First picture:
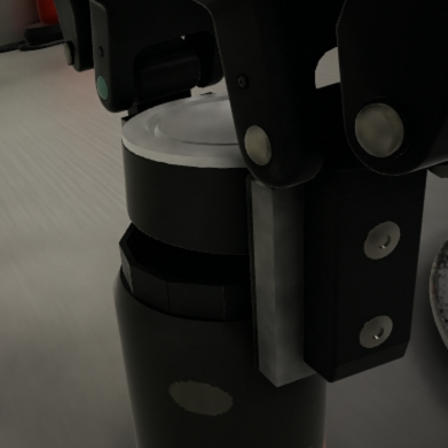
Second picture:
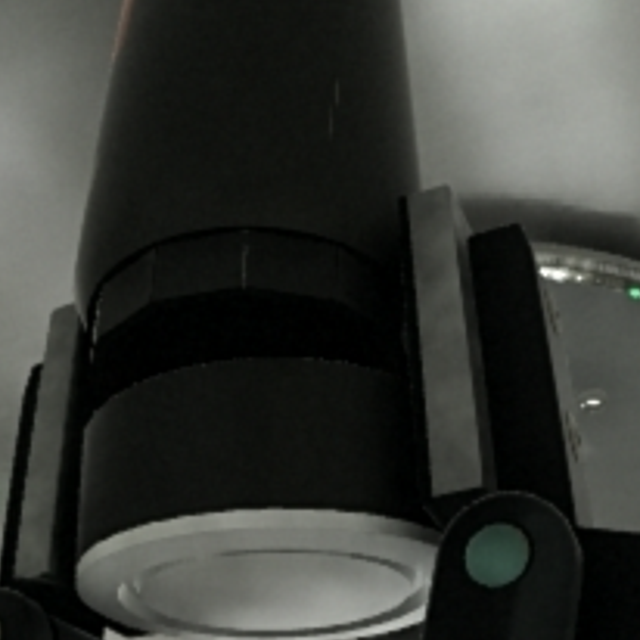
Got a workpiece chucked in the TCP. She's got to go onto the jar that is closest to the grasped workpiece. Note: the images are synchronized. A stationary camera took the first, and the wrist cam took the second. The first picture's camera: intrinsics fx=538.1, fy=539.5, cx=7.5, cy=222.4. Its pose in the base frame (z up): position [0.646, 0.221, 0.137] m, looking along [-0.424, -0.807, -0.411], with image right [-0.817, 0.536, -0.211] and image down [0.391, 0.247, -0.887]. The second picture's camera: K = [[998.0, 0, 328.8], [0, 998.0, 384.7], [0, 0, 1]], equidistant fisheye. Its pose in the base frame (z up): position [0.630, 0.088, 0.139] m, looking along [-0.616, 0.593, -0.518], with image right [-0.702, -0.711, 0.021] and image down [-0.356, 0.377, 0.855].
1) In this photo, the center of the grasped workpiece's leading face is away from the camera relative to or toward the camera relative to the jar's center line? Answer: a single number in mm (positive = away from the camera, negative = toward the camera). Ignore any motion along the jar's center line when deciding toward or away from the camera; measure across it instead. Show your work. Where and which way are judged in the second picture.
The second picture: leading end at (272, 450), jar at (250, 385)
The first picture: leading end at (236, 203), jar at (211, 235)
Let g be the gap along the axis, d the offset away from the second picture's camera, and s the offset to the right in the second picture
s ≈ 2.6 mm
In the second picture it looks 7.1 mm out along the axis: 0.86 g + 0.52 d - 0.01 s = 7.1
In the first picture it looks 4.9 mm across the axis (right is positive): 1.0 d - 0.03 s = 4.9
Solving: g = 5.3 mm, d = 5.0 mm
Answer: 5.0

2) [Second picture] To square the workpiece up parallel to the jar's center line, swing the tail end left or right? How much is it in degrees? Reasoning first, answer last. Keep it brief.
Leading end at (272, 450)
10 mm back along its center line: (274, 536)
If it were straight, that would be at (272, 535)
The difference has a component of 2.1 px right
At about 9.5 px/mm, that's 2.1 / 9.5 = 0.2 mm
Its tail end leans asin(0.2 / 10) = 1° that way, so its leading end points left
Answer: 1 degree left

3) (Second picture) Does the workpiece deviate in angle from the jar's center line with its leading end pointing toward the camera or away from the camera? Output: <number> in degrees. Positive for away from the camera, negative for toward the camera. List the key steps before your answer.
Leading end at (272, 450)
10 mm back along its center line: (274, 536)
If it were straight, that would be at (272, 535)
The difference has a component of 1.7 px away from the camera
At about 3.64 px/mm, that's 1.7 / 3.64 = 0.5 mm
Its tail end leans asin(0.5 / 10) = 3° that way, so its leading end points toward the camera
Answer: -3
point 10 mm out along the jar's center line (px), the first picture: (208, 188)
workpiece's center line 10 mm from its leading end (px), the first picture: (237, 153)
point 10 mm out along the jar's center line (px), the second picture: (248, 468)
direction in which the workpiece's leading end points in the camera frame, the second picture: [-0.04, -0.88, 0.48]
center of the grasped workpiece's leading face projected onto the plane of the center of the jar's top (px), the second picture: (273, 409)
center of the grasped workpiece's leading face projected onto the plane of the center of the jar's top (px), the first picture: (237, 227)
